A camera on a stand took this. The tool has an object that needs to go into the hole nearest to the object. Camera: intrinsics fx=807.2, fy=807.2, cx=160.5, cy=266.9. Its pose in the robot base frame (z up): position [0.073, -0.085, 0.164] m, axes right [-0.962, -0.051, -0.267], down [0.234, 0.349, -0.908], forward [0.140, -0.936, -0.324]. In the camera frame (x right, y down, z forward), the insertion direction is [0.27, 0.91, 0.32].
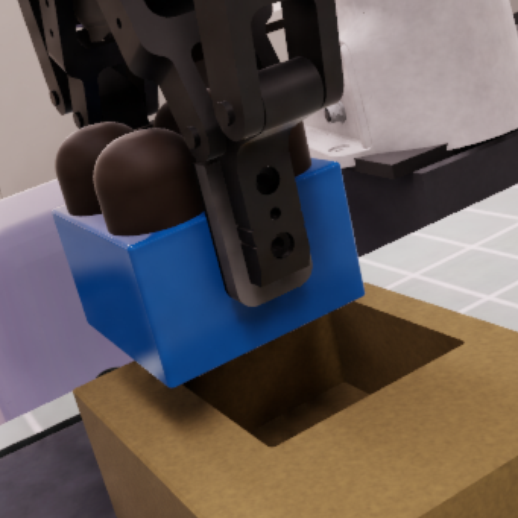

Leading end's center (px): (217, 309)
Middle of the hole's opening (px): (302, 356)
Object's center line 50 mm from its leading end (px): (173, 146)
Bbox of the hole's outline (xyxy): [160, 290, 467, 448]
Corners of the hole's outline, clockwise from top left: (160, 368), (324, 290), (467, 342), (271, 448)
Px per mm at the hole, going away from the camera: 1.6
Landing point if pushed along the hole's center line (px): (231, 363)
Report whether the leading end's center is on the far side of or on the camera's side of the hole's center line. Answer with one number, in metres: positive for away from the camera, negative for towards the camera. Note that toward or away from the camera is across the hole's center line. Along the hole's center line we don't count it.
0.0062
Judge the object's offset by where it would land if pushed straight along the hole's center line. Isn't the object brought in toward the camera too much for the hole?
No
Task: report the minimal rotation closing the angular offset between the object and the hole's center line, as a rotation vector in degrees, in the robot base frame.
[1, 1, 0]
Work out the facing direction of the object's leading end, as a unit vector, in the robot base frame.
[0.01, -0.01, -1.00]
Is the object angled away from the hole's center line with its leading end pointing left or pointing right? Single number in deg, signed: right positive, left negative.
0
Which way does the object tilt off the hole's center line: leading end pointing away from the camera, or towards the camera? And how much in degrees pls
Away, 1 degree
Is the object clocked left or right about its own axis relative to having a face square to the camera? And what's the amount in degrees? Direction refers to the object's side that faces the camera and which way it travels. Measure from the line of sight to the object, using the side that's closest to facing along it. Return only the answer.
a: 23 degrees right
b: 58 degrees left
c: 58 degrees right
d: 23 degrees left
a
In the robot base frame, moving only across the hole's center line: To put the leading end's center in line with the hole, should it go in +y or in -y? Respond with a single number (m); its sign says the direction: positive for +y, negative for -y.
0.0052
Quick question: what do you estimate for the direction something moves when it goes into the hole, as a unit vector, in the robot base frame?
[0.00, 0.00, -1.00]
